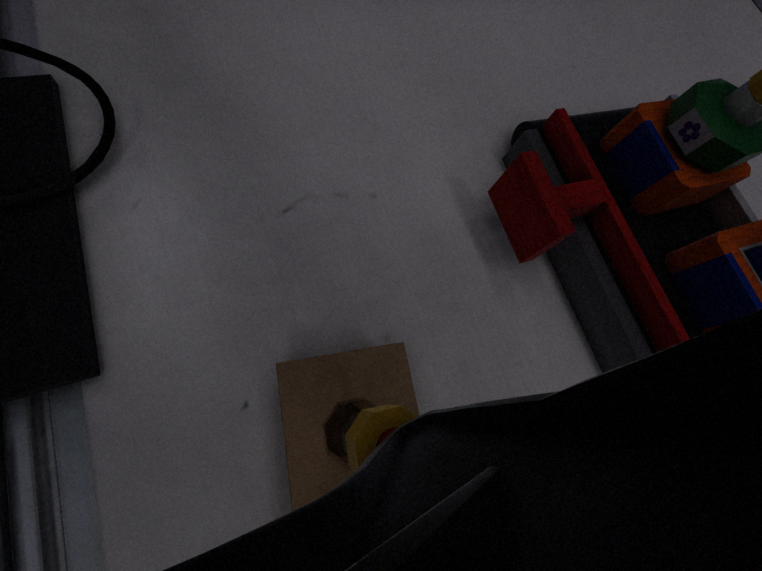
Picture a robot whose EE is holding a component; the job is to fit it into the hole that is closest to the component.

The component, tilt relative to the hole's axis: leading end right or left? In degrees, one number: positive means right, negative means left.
-6
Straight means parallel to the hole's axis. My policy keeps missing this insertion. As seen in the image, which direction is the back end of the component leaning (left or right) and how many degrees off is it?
Right, 6 degrees
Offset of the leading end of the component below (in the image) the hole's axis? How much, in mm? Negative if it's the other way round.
0.2
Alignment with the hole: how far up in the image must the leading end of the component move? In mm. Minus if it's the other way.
0.2
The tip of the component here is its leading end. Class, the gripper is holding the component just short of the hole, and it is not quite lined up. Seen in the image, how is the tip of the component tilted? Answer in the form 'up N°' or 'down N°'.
up 4°
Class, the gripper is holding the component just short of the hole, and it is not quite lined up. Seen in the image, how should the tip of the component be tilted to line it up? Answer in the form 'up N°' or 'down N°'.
down 4°
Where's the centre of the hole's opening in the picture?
(355, 432)
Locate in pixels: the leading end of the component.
(365, 435)
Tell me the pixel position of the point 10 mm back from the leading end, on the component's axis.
(373, 439)
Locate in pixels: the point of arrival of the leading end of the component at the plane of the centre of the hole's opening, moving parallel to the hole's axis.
(355, 432)
